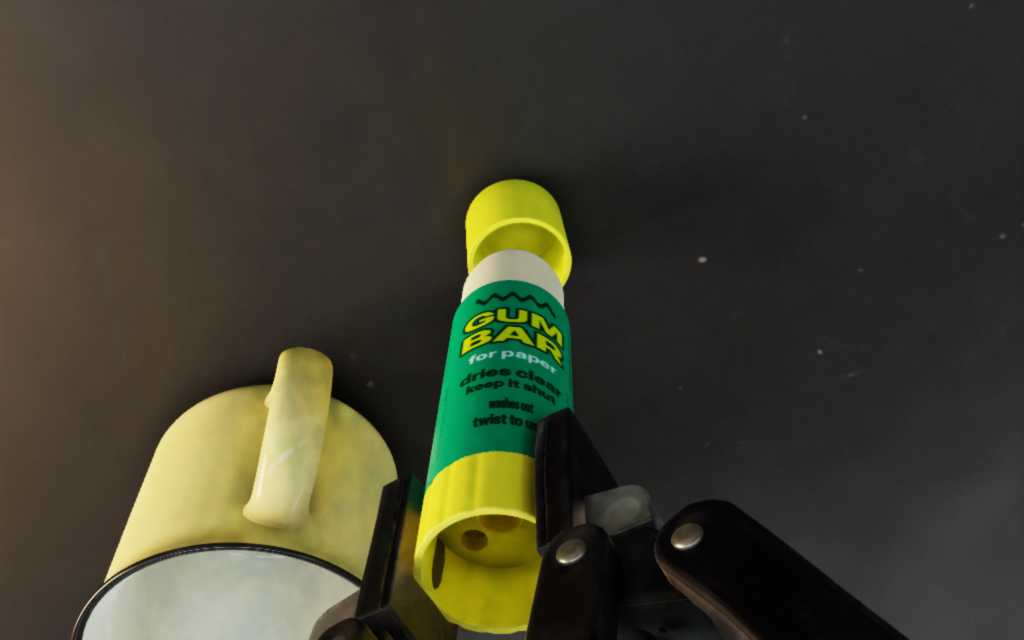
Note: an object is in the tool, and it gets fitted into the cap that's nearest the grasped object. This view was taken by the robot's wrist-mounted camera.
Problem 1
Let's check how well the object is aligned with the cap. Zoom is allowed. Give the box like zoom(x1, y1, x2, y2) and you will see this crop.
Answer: zoom(180, 60, 730, 610)
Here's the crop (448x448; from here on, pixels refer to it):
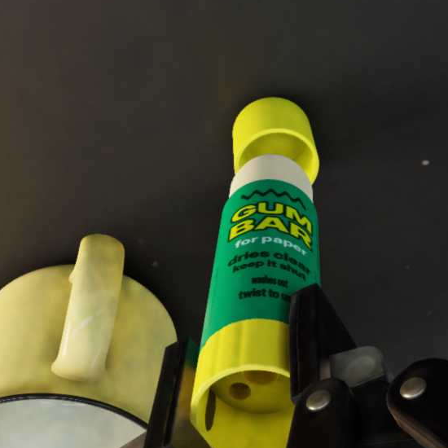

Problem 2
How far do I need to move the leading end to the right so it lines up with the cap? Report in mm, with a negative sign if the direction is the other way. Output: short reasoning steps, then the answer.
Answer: Leading end at (271, 187), cap at (276, 166)
Gap along the axis ≈ 24.2 mm
Pushed straight in, it lands at (267, 153)
Its miss has a component of 7.6 px to the left
Scale that way ≈ 2.79 px/mm
Offset = 7.6 / 2.79 = 2.7 mm
=> 2.7

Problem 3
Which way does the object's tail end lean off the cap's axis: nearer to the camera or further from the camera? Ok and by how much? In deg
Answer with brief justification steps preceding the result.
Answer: If it were straight, the object would be seen about 31° from end-on
It's seen about 27° from end-on
Its tail end leans 31 - 27 = 4° nearer to the camera, so its leading end points further from the camera
=> nearer, 4°

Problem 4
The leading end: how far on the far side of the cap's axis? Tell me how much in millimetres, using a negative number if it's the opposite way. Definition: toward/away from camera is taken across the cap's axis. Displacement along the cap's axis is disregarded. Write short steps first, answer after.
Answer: Leading end at (271, 187), cap at (276, 166)
Gap along the axis ≈ 24.2 mm
Pushed straight in, it lands at (267, 153)
Its miss has a component of 15.0 px nearer to the camera
Scale that way ≈ 2.45 px/mm
Offset = 15.0 / 2.45 = 6.1 mm
=> -6.1
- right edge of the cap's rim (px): (314, 161)
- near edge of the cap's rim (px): (271, 132)
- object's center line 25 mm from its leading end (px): (269, 224)
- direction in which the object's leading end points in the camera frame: [0.03, -0.48, 0.88]
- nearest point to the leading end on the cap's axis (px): (282, 201)
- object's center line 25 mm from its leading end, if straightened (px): (277, 228)
